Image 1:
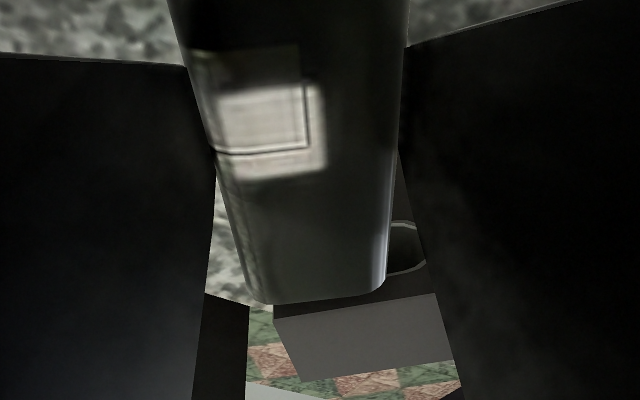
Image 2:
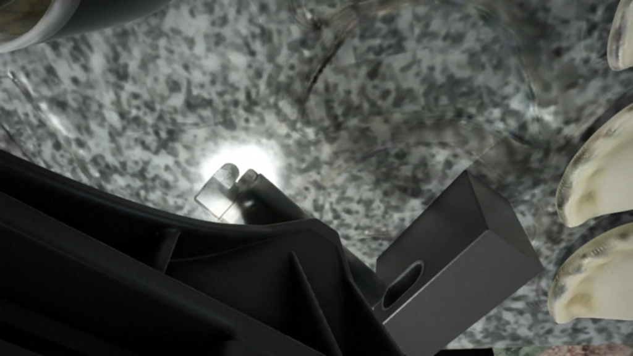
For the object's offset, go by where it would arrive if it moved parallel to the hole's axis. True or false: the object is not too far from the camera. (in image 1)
True
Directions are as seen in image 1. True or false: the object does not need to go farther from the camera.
False
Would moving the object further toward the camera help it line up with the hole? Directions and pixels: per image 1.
No
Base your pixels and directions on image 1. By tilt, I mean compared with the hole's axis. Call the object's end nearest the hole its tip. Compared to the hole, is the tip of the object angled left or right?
Left.
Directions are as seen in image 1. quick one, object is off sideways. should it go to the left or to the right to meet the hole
to the right
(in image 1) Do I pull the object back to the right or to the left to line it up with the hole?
right
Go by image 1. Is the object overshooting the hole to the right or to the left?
left
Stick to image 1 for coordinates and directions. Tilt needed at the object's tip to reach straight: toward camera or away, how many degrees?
Toward, 1.7°
